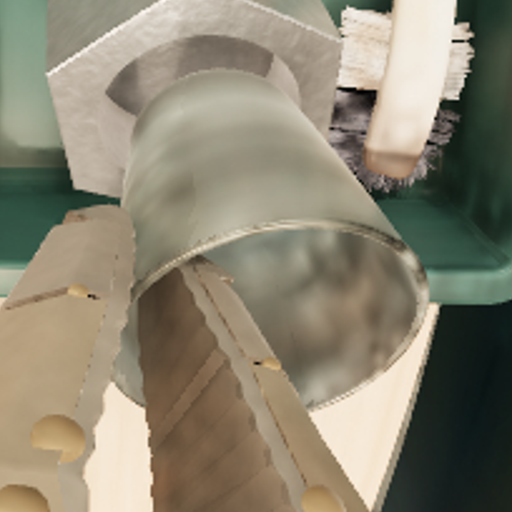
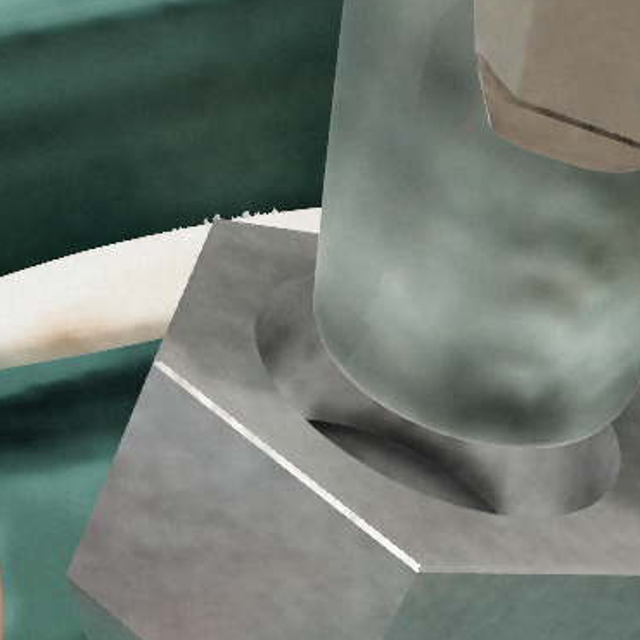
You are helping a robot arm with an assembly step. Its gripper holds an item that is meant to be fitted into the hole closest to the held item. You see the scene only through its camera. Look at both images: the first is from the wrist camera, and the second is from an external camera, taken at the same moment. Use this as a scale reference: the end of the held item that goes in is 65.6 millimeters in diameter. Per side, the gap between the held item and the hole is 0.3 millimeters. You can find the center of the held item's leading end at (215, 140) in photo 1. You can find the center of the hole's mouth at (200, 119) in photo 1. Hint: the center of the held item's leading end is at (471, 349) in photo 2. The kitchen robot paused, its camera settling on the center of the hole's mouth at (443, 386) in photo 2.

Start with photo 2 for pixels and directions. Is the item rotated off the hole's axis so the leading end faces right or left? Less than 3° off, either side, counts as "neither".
right
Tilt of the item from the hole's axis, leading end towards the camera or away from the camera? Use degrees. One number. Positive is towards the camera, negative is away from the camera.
-6
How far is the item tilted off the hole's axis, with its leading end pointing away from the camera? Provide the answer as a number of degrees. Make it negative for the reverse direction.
6
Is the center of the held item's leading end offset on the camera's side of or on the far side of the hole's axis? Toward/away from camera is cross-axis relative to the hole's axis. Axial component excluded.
far side
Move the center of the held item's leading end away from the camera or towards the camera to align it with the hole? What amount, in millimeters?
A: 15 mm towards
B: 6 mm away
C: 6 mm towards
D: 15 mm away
C
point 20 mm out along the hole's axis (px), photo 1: (211, 163)
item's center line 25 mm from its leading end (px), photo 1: (230, 190)
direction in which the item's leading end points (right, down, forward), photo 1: [-0.06, -0.72, 0.69]
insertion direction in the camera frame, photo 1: [-0.08, -0.81, 0.58]
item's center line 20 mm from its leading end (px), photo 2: (506, 251)
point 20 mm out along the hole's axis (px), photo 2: (492, 289)
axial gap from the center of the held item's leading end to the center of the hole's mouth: 5 mm
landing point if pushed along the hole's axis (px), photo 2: (458, 374)
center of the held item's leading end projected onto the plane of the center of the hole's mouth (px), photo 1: (212, 128)
